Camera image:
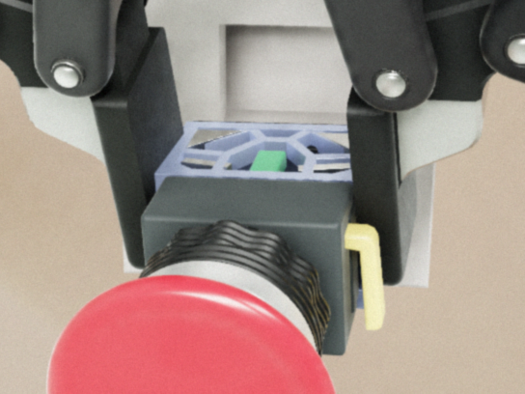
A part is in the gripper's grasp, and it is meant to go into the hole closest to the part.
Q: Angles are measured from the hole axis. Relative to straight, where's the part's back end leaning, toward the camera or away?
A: It's leaning toward the camera.
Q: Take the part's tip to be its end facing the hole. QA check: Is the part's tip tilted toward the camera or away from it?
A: The tip is tilted 3° away from the camera.
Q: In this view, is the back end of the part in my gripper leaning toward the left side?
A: Yes
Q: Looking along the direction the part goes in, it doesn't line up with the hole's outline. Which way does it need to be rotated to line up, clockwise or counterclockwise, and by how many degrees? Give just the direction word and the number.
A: clockwise 4
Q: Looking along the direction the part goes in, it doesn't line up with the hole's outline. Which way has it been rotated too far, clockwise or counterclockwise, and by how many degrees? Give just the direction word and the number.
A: counterclockwise 4
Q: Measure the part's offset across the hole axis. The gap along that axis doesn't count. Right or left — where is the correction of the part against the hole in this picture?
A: Right
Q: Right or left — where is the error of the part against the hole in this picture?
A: Left
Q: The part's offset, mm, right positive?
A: -2 mm
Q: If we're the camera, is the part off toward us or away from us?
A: away from us
